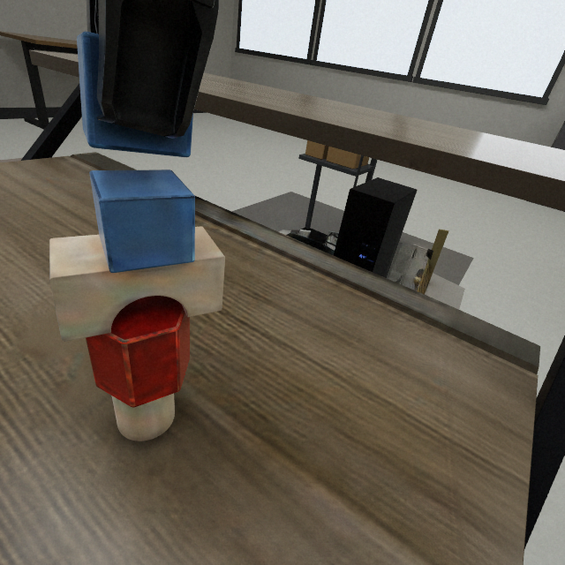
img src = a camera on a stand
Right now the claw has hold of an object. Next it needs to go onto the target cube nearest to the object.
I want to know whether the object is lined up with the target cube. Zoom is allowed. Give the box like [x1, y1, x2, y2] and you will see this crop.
[0, 60, 210, 270]
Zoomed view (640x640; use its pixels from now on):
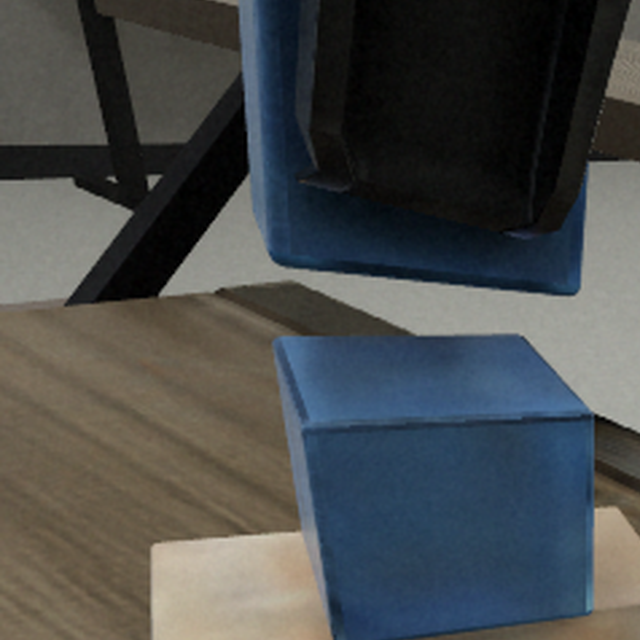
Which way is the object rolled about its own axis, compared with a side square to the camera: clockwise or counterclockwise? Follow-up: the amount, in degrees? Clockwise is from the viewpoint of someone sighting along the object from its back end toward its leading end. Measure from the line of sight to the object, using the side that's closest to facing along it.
Counterclockwise, 8°
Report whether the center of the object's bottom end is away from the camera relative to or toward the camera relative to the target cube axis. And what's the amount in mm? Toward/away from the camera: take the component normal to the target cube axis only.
Away, 5.7 mm
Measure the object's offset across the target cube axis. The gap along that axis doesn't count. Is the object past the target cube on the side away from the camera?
Yes
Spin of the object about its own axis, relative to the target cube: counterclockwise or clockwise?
Clockwise
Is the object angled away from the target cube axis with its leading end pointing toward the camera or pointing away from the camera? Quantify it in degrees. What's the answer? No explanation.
Toward, 4°
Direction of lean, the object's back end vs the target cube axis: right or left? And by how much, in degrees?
Right, 5°
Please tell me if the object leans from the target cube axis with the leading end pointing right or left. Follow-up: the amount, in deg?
Left, 5°
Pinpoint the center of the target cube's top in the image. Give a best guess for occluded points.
(429, 372)
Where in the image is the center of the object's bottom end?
(413, 258)
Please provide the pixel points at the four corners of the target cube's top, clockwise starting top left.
(269, 334), (527, 331), (597, 412), (298, 426)
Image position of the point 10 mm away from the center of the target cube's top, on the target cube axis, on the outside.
(422, 282)
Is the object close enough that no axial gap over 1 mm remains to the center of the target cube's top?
No
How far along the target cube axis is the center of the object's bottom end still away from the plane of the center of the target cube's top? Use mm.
11.2 mm
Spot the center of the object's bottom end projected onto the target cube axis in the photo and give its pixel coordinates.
(421, 271)
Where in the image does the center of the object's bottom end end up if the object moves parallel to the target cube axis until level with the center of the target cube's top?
(422, 356)
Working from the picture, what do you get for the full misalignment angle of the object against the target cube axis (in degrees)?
6°
